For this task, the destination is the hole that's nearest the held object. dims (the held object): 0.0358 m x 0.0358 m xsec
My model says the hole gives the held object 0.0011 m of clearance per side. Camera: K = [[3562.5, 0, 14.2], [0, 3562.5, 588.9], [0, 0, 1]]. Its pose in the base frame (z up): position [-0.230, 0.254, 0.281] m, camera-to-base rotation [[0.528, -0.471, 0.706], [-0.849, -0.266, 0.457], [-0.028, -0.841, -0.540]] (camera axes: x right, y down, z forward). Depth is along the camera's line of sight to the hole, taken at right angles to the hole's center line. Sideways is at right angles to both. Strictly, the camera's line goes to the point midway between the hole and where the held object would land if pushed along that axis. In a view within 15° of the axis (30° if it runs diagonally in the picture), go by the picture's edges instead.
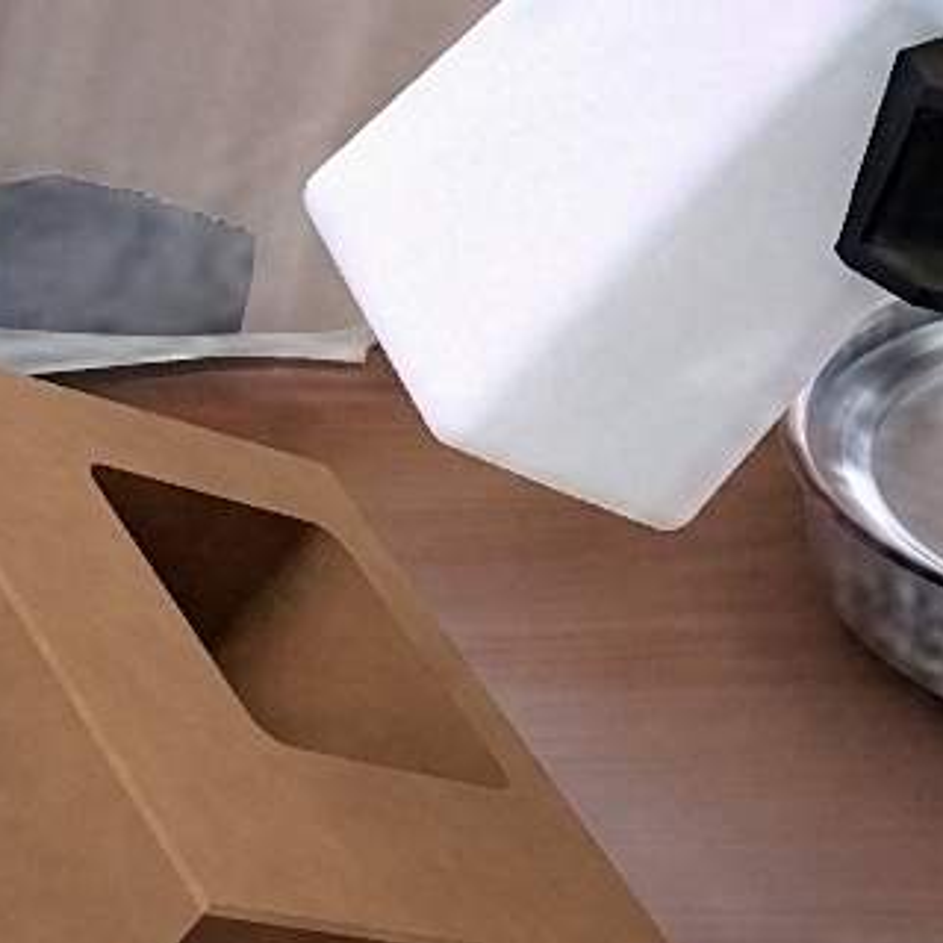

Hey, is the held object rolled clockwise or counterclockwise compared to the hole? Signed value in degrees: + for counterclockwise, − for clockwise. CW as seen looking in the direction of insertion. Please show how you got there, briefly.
Across its leading end, its midline runs from [407, 250] to [556, 500]
Matched to the hole, that would run from [395, 245] to [568, 504]
So it's rolled about 6° clockwise
Answer: -6

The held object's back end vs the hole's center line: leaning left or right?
right

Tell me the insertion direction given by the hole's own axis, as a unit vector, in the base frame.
[-0.35, 0.49, -0.80]

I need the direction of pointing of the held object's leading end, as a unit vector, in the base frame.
[-0.32, 0.54, -0.78]

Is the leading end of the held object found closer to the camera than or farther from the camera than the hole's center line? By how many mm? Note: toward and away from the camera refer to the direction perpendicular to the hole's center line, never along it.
farther, 6.0 mm

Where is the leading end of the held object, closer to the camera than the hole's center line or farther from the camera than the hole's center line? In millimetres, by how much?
farther, 6.0 mm

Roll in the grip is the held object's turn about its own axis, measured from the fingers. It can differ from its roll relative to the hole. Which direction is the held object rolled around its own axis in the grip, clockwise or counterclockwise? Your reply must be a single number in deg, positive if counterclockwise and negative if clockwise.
-5

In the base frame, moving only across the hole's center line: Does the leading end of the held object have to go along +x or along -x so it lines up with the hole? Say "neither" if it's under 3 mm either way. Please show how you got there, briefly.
Move right ≈ 3.1 mm, along [0.05, -0.84, -0.54]
Move farther from the camera ≈ -6.0 mm, along [0.94, 0.23, -0.27]
x: 3.1 × 0.05 + -6.0 × 0.94 = -5.5 mm
Answer: -x

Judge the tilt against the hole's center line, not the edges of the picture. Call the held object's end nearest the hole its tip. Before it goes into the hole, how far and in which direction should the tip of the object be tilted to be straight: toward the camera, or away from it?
2° toward the camera

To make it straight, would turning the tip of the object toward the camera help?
Yes

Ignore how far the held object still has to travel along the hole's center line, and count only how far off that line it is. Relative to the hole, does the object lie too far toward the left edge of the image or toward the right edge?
It lies too far toward the left edge.

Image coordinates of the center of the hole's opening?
[301, 627]

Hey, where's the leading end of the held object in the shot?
[479, 371]

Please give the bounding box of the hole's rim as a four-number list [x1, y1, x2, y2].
[78, 457, 521, 795]

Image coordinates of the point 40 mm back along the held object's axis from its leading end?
[777, 61]

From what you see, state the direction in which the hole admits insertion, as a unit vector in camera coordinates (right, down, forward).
[-0.58, 0.71, 0.41]

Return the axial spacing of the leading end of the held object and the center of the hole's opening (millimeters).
28.9 mm

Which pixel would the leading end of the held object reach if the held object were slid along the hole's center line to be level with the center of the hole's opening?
[292, 589]

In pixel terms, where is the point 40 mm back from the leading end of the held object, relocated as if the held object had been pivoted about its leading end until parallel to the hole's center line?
[761, 43]
